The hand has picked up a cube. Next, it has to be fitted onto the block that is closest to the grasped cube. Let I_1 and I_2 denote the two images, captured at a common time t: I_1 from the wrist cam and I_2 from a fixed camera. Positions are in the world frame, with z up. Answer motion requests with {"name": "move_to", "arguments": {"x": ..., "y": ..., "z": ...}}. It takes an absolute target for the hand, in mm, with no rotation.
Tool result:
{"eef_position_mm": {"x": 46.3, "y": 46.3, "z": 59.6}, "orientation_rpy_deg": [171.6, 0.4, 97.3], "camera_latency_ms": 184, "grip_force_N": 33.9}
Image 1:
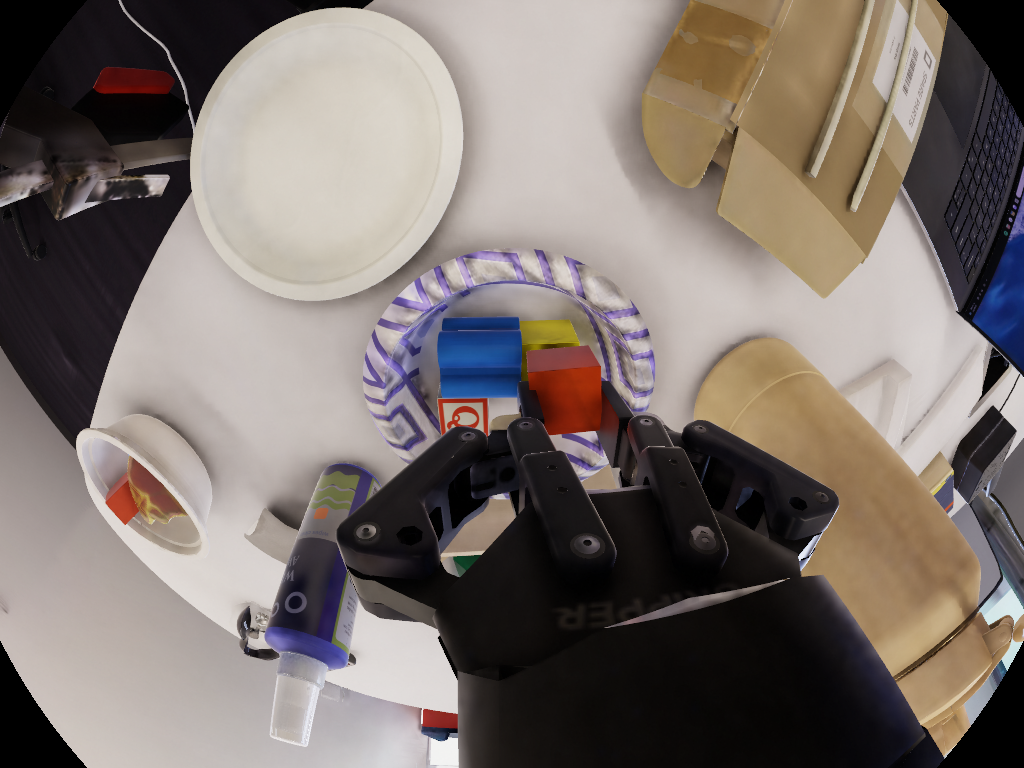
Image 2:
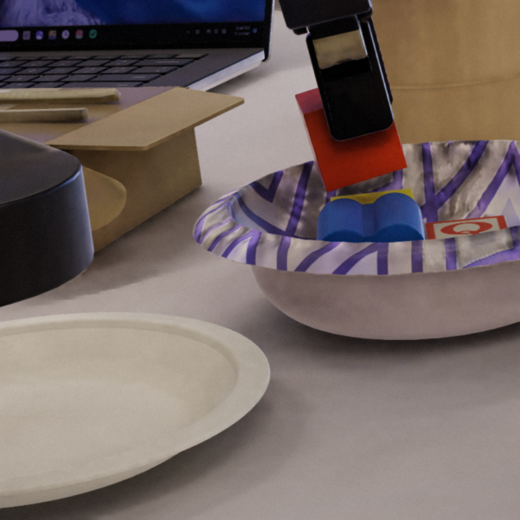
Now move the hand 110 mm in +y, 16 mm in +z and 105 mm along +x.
{"name": "move_to", "arguments": {"x": 151.3, "y": 156.3, "z": 75.6}}
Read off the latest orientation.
[171.6, 0.4, 97.3]
